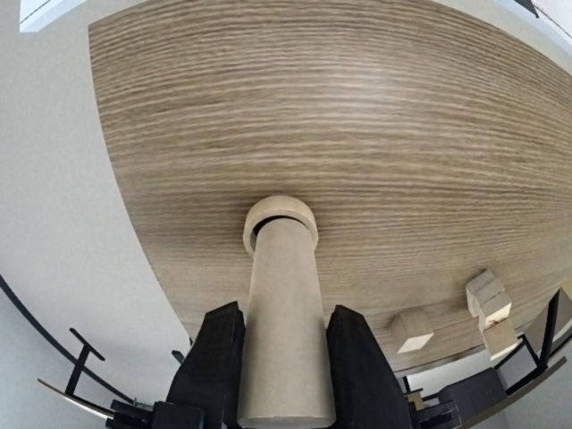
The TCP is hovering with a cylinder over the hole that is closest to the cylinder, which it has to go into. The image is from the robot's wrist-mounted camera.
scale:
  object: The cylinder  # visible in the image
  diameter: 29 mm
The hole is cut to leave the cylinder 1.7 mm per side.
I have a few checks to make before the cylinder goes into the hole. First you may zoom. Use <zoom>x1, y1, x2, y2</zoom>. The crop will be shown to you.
<zoom>80, 80, 410, 410</zoom>
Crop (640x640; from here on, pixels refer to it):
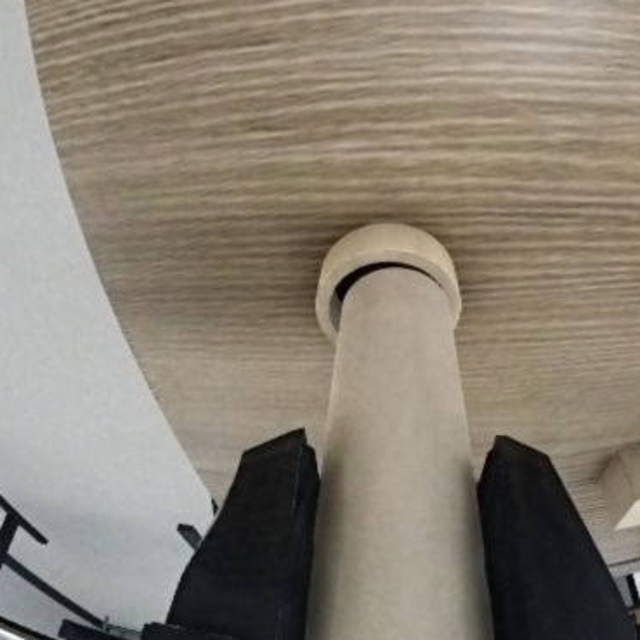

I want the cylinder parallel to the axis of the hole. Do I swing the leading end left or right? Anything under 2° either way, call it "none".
none

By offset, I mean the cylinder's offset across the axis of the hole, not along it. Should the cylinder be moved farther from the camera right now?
Yes

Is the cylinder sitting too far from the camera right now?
No

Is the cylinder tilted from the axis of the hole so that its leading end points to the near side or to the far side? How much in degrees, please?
2° to the far side

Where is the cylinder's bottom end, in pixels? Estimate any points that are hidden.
(395, 312)

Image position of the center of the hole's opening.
(388, 311)

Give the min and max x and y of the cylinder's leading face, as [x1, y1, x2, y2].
[342, 267, 448, 352]

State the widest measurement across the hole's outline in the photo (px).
117

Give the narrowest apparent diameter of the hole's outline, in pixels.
91

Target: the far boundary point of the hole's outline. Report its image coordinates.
(389, 354)

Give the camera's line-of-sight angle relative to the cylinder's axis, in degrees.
37

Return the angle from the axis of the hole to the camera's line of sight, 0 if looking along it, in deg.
39

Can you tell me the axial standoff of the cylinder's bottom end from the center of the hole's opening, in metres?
0.003

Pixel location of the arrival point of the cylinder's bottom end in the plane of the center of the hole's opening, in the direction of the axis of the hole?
(395, 306)
